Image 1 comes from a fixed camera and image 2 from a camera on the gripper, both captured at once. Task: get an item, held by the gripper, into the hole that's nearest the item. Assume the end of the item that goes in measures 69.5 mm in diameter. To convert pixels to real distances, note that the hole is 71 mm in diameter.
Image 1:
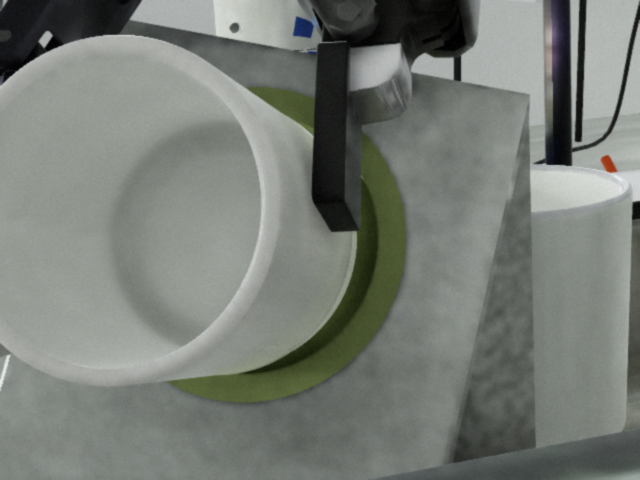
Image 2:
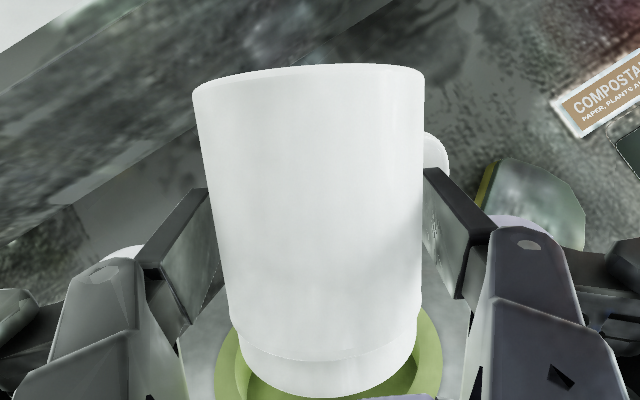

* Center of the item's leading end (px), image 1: (234, 240)
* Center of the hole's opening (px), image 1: (246, 241)
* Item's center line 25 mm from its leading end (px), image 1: (204, 232)
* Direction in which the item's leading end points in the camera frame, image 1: [0.22, 0.07, 0.97]
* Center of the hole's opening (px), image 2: (325, 337)
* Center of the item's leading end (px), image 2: (327, 322)
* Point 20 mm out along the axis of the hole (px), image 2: (318, 296)
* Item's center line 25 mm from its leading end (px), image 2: (322, 264)
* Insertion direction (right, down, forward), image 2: [0.14, 0.93, 0.34]
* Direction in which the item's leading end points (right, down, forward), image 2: [0.07, 0.97, 0.25]
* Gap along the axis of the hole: 6 mm
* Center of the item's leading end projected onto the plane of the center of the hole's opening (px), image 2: (329, 335)
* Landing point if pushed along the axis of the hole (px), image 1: (240, 244)

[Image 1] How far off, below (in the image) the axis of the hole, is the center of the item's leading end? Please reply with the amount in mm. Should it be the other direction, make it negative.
1

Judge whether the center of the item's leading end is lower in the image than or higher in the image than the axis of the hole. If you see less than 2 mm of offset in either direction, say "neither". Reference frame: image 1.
neither

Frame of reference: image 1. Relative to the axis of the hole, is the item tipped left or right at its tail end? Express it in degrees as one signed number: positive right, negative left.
-4

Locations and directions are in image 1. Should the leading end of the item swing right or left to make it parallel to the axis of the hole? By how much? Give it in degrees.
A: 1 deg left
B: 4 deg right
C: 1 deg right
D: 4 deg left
D

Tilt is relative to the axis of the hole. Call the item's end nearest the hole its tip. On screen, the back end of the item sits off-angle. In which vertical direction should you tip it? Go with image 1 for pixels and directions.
Up

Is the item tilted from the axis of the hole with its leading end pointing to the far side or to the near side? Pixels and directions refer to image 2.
Near side
